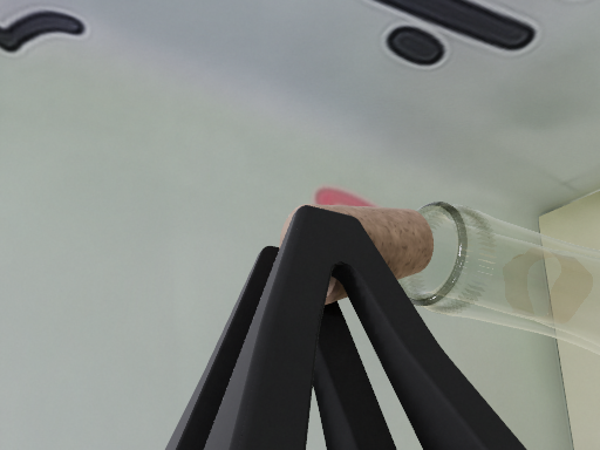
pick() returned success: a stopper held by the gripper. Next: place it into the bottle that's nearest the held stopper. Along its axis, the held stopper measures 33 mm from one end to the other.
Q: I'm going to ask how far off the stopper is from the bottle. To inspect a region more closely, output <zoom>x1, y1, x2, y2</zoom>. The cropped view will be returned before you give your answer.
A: <zoom>320, 170, 470, 320</zoom>
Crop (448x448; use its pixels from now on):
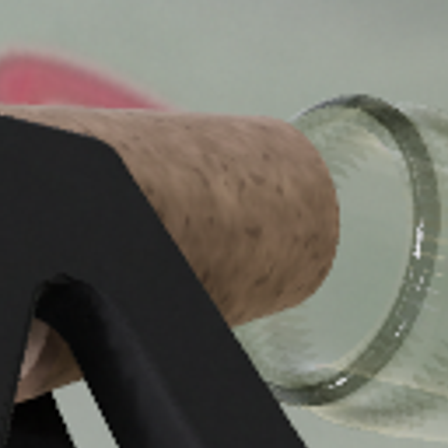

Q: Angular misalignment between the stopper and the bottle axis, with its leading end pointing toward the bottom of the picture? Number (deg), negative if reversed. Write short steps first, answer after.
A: Leading end at [269, 212]
10 mm back along its center line: [186, 224]
If it were straight, that would be at [175, 186]
The difference has a component of 33.3 px toward the bottom of the picture
At about 12.13 px/mm, that's 33.3 / 12.13 = 2.7 mm
Its rear end leans asin(2.7 / 10) = 16° that way, so its leading end points toward the top of the picture
=> -16

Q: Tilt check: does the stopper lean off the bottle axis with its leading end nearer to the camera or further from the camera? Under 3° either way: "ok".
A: further
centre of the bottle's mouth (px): [311, 244]
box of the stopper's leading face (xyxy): [198, 114, 347, 310]
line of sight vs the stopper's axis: 43°
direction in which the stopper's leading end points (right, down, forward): [0.80, -0.08, 0.60]
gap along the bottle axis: 5.1 mm
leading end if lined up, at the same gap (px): [265, 232]
